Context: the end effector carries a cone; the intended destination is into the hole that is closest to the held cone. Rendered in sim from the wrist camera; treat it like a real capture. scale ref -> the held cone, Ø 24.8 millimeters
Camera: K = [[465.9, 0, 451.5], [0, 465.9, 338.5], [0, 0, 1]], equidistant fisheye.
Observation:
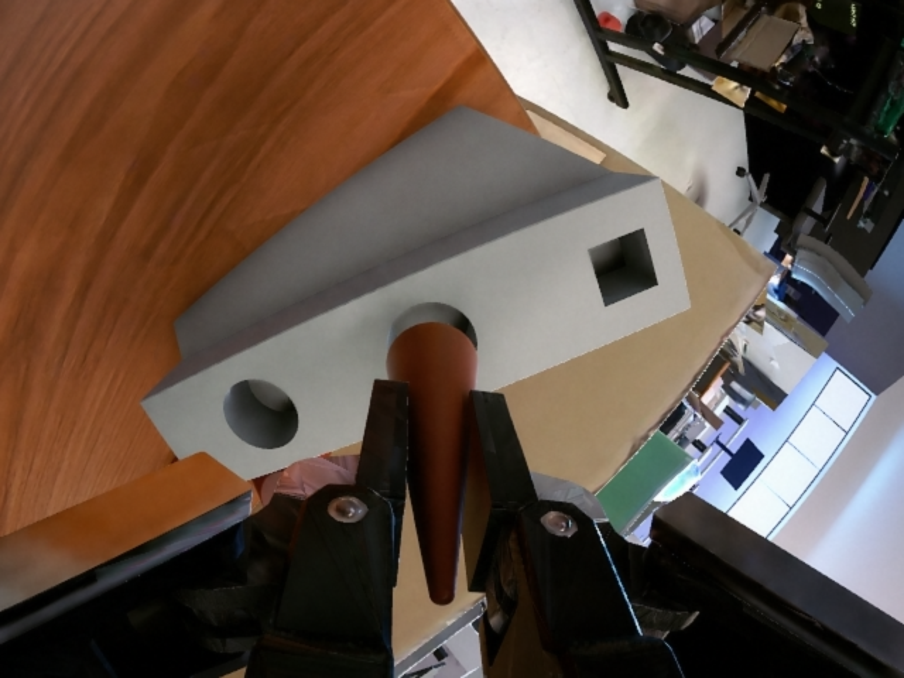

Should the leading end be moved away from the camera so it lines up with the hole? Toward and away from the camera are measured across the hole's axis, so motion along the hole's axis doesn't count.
yes
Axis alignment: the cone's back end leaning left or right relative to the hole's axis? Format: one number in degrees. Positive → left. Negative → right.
0
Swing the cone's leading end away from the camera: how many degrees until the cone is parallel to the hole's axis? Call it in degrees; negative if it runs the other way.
-1
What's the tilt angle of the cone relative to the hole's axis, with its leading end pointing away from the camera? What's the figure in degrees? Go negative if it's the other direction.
1
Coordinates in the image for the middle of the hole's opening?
(432, 345)
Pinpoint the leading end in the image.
(432, 365)
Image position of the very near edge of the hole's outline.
(430, 302)
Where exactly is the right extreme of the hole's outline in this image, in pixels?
(477, 344)
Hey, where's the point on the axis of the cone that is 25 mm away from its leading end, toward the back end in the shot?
(434, 412)
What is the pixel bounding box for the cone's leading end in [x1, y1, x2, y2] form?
[386, 321, 477, 406]
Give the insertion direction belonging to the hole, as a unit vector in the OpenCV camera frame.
[-0.05, -0.37, 0.93]
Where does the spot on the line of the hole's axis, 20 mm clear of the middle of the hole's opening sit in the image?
(433, 372)
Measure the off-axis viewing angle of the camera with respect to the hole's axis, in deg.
23
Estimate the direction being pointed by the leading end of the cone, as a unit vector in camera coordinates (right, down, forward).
[-0.05, -0.35, 0.93]
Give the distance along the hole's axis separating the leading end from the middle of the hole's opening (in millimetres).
27
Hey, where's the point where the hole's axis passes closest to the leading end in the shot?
(433, 383)
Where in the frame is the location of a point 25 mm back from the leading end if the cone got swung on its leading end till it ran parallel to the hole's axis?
(434, 413)
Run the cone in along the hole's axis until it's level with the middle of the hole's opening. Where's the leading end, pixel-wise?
(431, 330)
